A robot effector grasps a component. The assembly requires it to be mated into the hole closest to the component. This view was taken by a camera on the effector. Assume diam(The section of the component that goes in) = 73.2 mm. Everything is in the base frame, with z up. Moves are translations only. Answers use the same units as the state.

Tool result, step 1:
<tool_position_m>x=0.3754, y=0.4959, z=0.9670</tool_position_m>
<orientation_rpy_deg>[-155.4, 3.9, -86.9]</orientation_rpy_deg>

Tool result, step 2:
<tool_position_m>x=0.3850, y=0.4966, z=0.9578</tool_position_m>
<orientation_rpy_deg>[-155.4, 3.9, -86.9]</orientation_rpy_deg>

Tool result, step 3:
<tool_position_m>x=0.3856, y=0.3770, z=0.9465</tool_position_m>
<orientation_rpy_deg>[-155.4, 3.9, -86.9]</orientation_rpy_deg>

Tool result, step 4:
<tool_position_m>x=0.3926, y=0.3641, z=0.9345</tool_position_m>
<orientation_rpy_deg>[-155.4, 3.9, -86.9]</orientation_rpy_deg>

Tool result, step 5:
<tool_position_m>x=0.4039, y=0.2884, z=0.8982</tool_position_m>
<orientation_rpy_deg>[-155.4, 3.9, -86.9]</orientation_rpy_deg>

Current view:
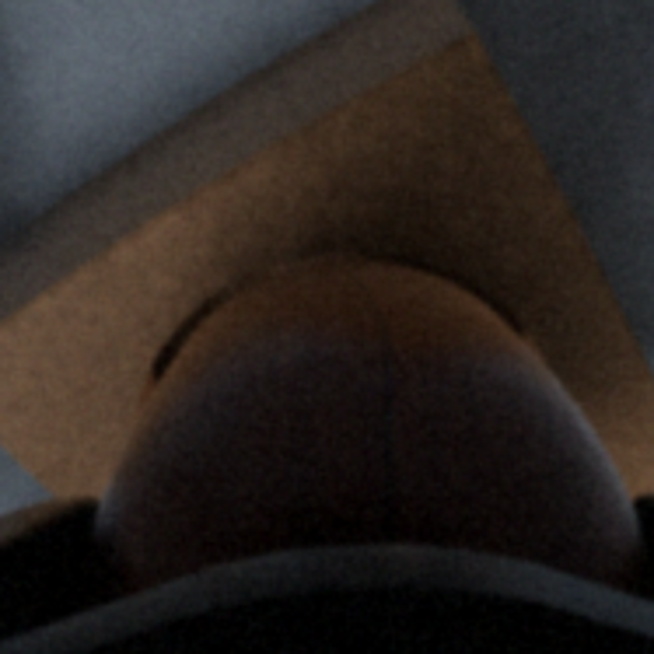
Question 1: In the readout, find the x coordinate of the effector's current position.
0.4039
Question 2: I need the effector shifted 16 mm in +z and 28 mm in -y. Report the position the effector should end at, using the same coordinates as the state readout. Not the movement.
x=0.4039, y=0.2604, z=0.9142
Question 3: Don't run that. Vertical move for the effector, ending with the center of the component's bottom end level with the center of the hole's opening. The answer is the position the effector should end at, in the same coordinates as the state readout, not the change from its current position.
x=0.4039, y=0.2884, z=0.8898
